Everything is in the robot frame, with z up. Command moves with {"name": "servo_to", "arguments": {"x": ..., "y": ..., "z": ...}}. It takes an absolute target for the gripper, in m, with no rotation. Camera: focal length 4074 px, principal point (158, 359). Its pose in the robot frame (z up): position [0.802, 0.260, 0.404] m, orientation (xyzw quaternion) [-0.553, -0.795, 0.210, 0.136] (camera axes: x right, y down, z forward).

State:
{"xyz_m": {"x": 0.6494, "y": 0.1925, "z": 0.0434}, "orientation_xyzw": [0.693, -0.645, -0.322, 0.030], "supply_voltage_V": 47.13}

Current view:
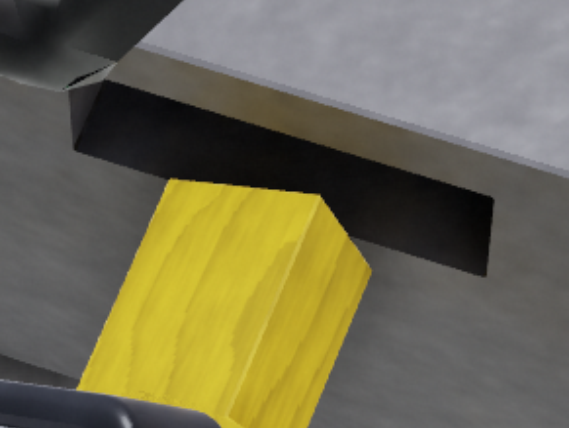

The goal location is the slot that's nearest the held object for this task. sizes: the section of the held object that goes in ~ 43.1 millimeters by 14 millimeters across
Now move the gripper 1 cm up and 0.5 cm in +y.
{"name": "servo_to", "arguments": {"x": 0.6494, "y": 0.1975, "z": 0.0534}}
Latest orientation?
[0.693, -0.645, -0.322, 0.030]
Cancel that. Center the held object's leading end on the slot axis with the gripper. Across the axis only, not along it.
{"name": "servo_to", "arguments": {"x": 0.6494, "y": 0.1919, "z": 0.0472}}
